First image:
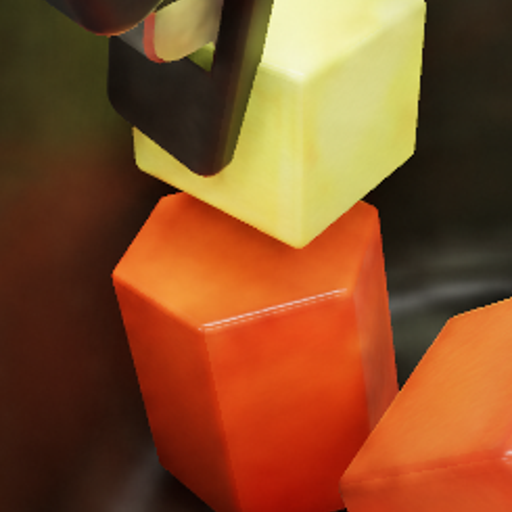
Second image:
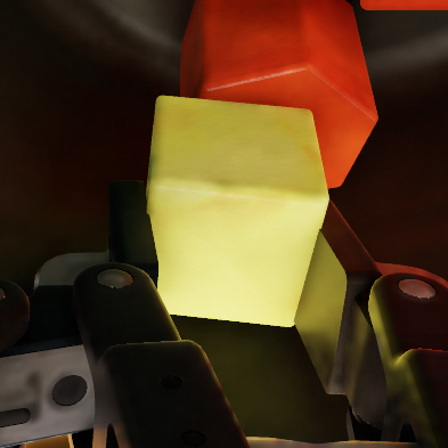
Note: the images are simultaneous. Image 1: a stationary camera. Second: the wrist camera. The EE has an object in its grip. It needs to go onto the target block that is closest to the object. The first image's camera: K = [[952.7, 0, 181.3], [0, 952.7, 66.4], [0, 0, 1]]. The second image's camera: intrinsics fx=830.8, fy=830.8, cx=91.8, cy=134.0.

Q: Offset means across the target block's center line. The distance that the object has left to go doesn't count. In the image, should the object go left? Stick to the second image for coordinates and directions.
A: No
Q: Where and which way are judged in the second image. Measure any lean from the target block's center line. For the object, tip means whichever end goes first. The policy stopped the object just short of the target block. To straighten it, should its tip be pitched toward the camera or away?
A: Its tip should be pitched toward the camera.
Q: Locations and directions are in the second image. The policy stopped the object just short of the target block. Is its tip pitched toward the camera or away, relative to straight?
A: Its tip is pitched away from the camera.
